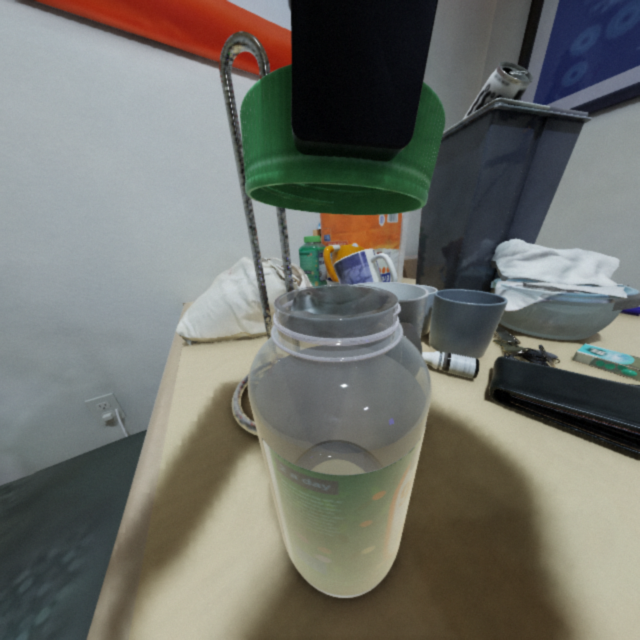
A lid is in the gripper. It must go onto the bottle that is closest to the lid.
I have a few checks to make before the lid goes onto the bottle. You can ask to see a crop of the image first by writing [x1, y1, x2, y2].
[200, 90, 480, 370]
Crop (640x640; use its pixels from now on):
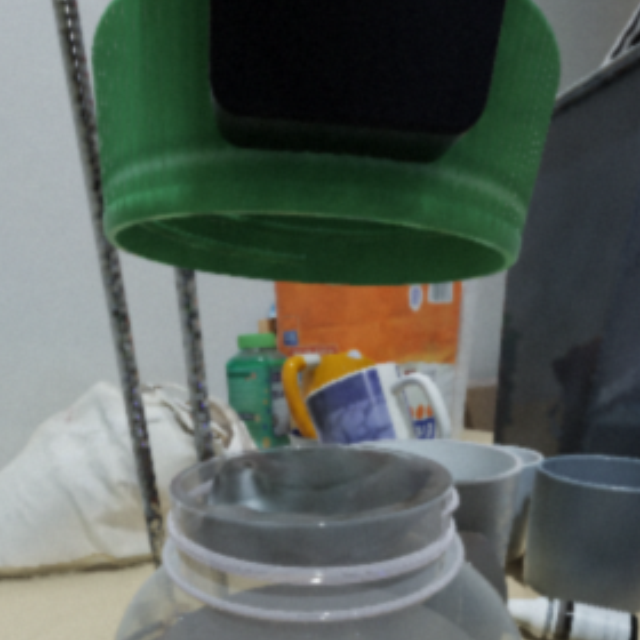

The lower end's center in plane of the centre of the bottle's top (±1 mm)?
no

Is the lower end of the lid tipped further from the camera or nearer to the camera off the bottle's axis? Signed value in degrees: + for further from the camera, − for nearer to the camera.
0.9
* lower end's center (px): (307, 262)
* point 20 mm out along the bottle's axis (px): (304, 351)
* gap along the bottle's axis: 33 mm
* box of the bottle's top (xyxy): [169, 443, 453, 523]
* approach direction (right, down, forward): [0.05, 0.93, 0.38]

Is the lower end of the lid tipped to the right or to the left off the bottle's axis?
left

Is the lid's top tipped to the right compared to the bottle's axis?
yes
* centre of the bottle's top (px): (307, 472)
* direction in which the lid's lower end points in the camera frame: [-0.06, 0.92, 0.40]
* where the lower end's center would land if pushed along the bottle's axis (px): (310, 468)
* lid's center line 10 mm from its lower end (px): (313, 182)

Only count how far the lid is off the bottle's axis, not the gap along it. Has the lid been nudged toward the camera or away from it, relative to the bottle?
Away from it

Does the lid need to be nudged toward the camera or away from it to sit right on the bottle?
Toward it
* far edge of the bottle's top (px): (307, 443)
